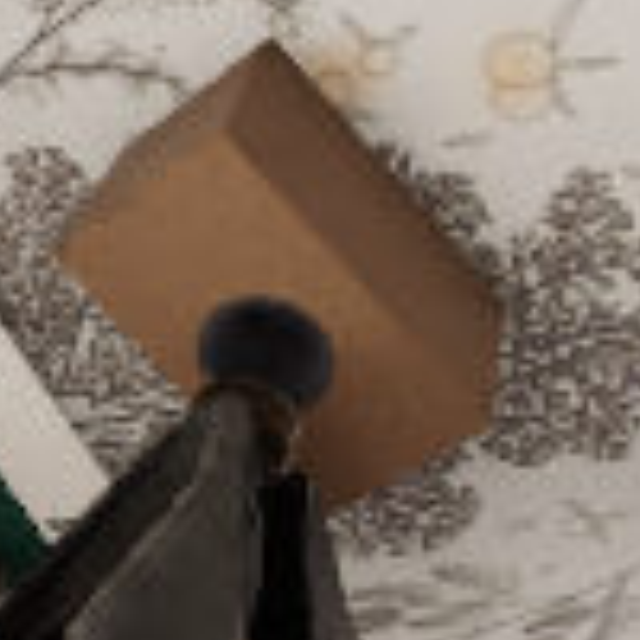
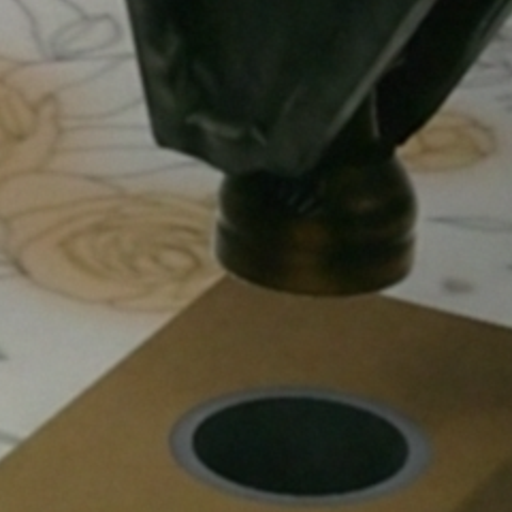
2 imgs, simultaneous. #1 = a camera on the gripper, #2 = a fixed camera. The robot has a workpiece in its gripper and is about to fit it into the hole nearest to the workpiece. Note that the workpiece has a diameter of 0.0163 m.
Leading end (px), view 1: [241, 422]
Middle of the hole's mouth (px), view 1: [264, 357]
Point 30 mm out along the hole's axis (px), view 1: [220, 477]
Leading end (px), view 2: [312, 260]
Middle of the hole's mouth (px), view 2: [300, 445]
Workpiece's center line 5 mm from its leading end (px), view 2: [317, 202]
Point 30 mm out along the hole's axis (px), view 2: [319, 107]
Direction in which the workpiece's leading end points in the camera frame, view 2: [-0.03, 0.90, 0.42]
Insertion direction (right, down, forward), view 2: [0.00, 0.88, 0.47]
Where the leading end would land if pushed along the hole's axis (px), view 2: [302, 445]
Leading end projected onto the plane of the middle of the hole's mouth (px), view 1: [264, 358]
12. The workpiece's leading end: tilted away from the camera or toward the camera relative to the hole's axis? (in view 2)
Toward
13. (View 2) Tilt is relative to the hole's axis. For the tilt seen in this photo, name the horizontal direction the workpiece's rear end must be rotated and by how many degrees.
Left, 2°
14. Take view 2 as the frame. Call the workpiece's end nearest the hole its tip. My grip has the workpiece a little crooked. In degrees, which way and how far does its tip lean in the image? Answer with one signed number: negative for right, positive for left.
2°
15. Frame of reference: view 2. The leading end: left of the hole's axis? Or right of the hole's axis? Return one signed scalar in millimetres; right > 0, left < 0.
0.2
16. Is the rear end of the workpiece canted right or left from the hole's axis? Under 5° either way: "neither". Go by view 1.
neither
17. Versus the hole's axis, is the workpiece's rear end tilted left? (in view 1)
No
